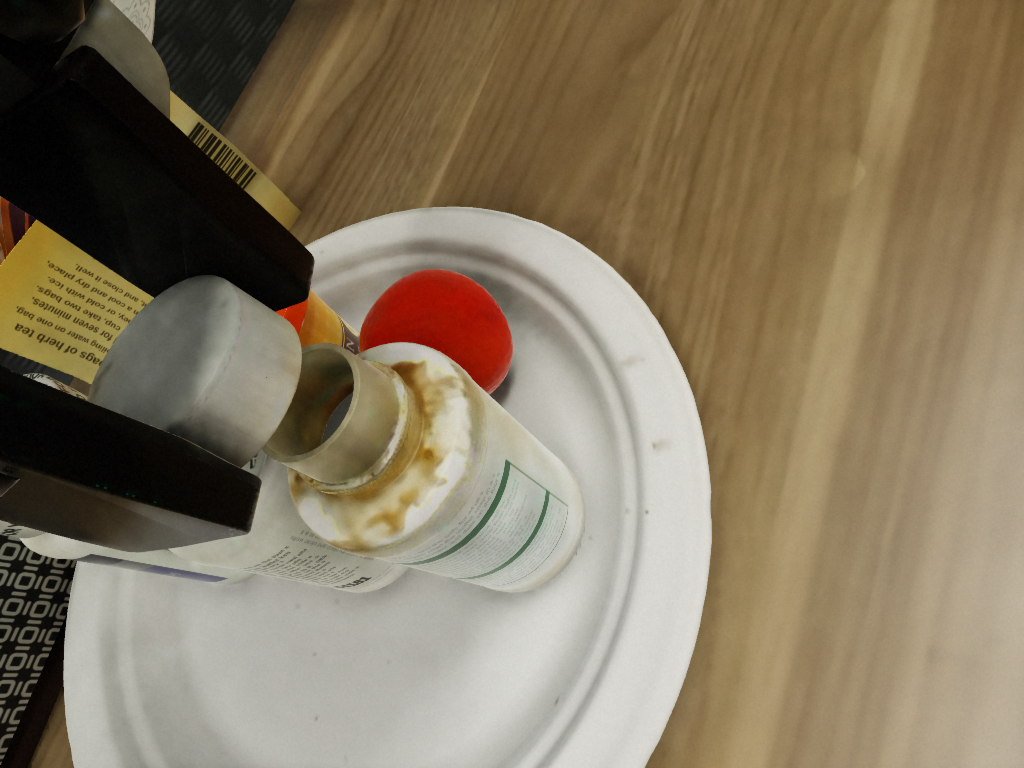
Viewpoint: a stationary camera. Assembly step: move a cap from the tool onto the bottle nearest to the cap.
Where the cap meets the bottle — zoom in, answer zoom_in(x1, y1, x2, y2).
zoom_in(40, 270, 390, 620)
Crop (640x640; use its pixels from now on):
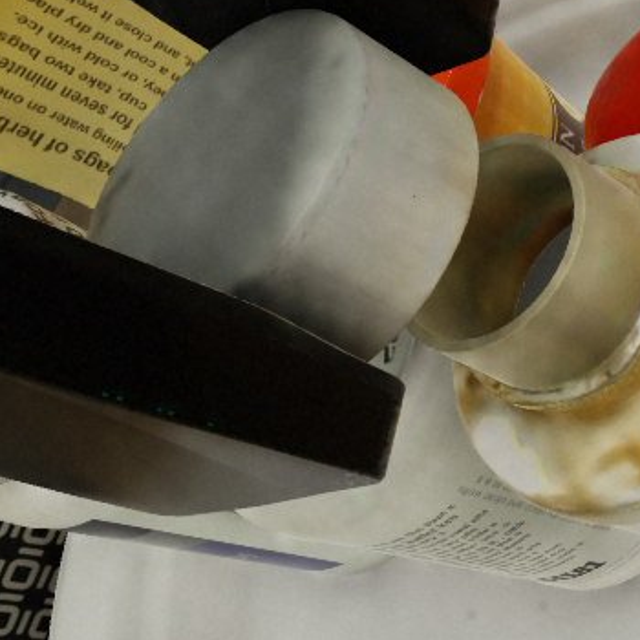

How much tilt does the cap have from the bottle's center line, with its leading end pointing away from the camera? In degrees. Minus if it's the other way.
-4.9

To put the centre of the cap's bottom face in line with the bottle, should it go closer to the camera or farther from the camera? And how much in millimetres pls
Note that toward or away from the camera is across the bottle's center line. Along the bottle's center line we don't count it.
farther, 3.1 mm

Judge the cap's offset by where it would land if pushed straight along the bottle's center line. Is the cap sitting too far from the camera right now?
No

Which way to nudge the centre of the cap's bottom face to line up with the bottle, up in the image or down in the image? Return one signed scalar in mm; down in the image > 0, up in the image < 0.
-5.0

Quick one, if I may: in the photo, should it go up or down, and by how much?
Up, 5.0 mm

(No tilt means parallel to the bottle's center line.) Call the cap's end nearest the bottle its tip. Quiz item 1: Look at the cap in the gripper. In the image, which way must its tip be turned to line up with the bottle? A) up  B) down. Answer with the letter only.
A

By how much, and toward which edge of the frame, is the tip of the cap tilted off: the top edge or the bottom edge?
1.6° toward the bottom edge

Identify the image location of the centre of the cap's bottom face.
(344, 233)

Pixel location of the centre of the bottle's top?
(483, 237)

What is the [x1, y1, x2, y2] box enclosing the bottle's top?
[389, 132, 582, 352]

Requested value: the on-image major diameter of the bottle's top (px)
243 px

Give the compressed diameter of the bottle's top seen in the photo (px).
165 px

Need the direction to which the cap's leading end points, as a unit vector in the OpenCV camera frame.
[0.44, 0.45, 0.78]

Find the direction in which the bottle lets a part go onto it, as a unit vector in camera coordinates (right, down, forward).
[0.39, 0.40, 0.83]

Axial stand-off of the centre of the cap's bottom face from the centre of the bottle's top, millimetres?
14.9 mm

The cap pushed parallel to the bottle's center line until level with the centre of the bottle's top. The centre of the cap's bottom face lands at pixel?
(475, 298)
